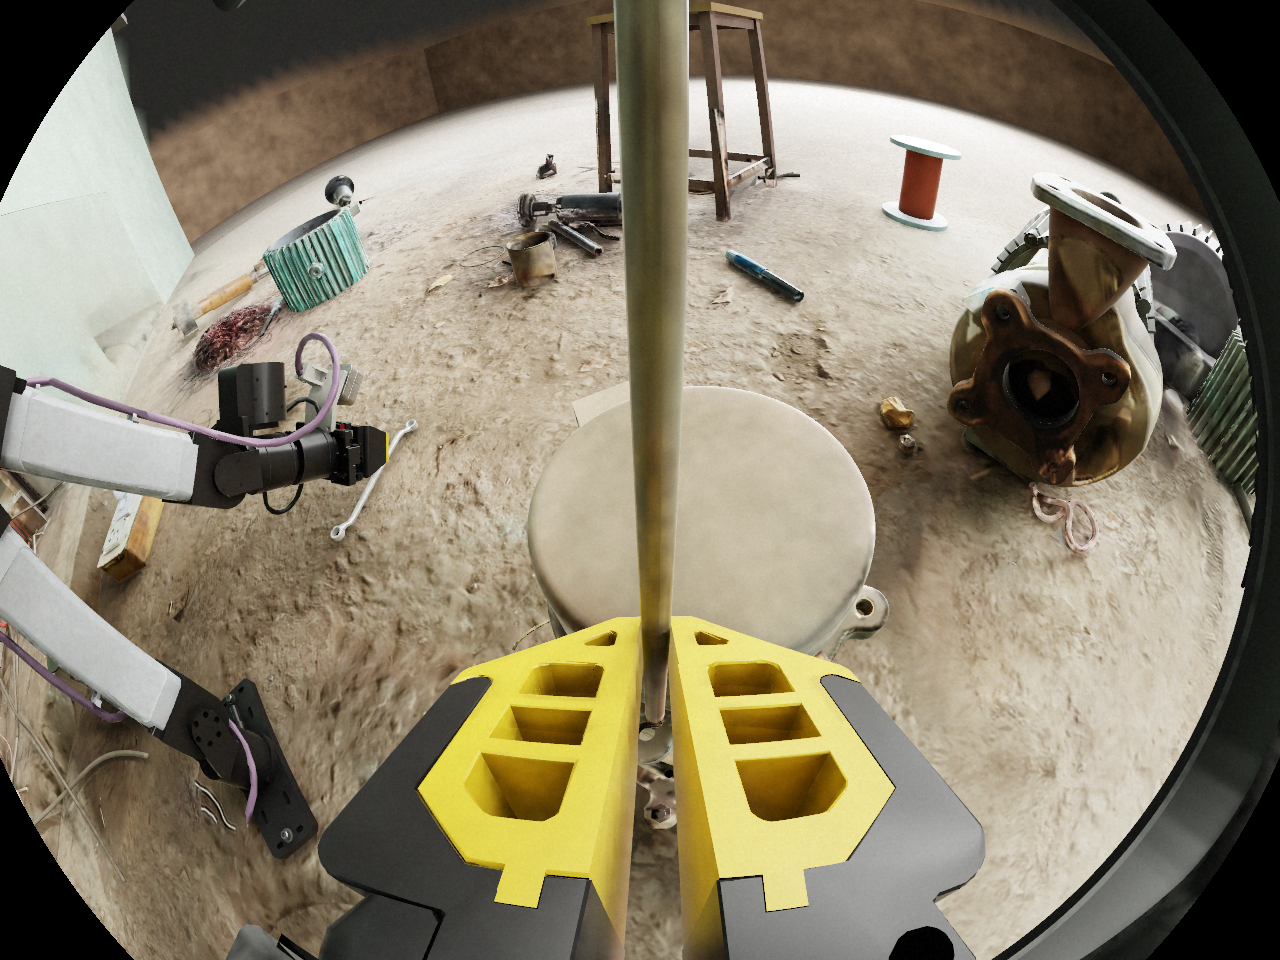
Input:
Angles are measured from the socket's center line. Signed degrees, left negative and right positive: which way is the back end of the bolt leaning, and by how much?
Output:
+4°
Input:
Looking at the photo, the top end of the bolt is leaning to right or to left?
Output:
right
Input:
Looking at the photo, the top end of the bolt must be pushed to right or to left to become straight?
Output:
left
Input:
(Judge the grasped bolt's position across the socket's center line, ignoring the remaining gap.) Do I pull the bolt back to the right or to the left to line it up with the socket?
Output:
left
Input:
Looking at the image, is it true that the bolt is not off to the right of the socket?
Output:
No
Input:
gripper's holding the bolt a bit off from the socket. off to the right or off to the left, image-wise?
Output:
to the right
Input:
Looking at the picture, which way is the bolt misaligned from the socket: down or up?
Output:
Up
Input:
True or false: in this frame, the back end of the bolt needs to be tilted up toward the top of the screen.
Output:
False
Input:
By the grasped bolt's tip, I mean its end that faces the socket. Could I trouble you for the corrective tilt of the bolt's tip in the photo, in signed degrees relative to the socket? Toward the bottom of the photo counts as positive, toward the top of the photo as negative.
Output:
-5°
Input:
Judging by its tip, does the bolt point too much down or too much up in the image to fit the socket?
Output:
down
